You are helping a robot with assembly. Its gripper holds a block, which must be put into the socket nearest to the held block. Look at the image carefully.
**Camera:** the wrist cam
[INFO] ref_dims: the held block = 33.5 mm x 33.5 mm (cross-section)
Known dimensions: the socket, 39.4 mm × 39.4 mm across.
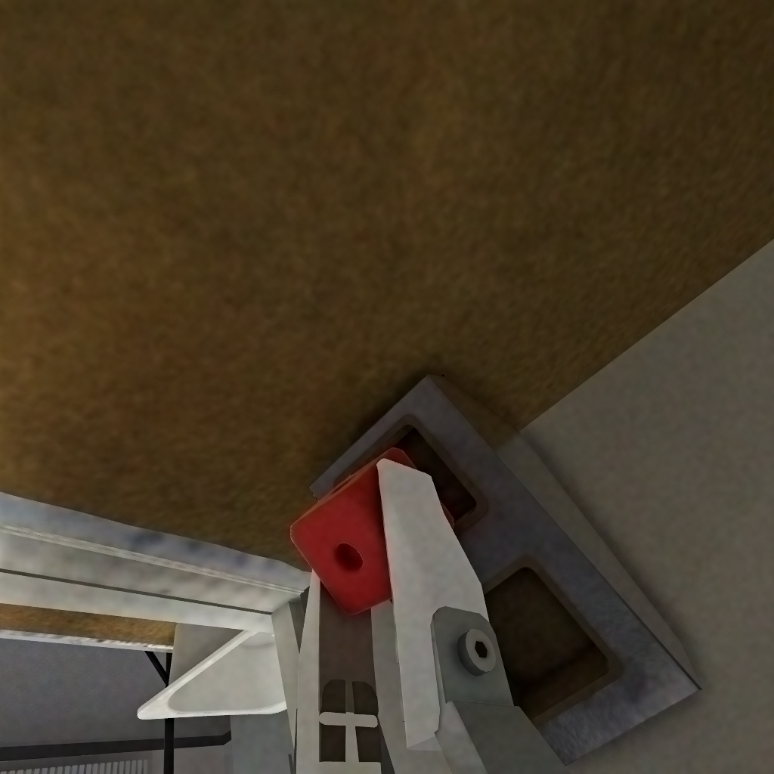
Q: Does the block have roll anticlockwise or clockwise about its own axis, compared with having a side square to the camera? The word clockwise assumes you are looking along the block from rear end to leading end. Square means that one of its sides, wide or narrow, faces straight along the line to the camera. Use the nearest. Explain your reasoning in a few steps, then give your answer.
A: Across its leading end, its midline runs from [368, 464] to [424, 539]
Square to the camera, that would run from [361, 470] to [431, 533]
So it's rolled about 15° clockwise
Final answer: Clockwise
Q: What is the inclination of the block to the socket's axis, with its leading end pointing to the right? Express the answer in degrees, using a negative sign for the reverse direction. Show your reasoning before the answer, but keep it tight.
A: Leading end at [396, 501]
30 mm back along its center line: [353, 551]
If it were straight, that would be at [360, 524]
The difference has a component of 8.5 px to the left
At about 3.12 px/mm, that's 8.5 / 3.12 = 2.7 mm
Its rear end leans asin(2.7 / 30) = 5° that way, so its leading end points to the right
Final answer: 5
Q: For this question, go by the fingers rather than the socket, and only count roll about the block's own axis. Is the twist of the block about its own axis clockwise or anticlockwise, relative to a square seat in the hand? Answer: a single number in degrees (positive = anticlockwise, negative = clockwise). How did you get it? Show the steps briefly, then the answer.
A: Across its leading end, its midline runs from [368, 464] to [424, 539]
Square in the fingers, that would run from [363, 467] to [429, 536]
So it's rolled about 9° clockwise
Final answer: -9
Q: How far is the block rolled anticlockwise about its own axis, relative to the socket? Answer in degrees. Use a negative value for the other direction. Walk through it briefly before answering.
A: Across its leading end, its midline runs from [368, 464] to [424, 539]
Matched to the socket, that would run from [364, 467] to [428, 536]
So it's rolled about 8° clockwise
Final answer: -8
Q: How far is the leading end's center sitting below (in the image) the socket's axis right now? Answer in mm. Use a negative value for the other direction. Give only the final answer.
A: 0.1
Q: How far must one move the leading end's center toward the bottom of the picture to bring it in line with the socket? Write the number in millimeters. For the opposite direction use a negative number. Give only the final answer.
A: -0.1
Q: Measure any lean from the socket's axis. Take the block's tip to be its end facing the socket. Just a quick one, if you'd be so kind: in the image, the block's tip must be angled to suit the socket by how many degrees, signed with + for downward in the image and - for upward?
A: +17°
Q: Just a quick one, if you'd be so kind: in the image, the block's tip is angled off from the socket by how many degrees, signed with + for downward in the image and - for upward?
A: -17°
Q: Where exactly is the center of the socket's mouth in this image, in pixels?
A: [405, 495]
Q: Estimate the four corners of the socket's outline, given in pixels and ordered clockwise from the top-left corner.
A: [338, 485], [409, 420], [480, 506], [401, 569]
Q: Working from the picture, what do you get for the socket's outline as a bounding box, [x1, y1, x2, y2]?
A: [338, 420, 480, 569]
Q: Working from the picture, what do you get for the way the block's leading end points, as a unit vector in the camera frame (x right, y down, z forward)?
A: [0.44, -0.27, 0.86]
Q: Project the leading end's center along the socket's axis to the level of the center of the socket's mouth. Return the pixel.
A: [405, 495]
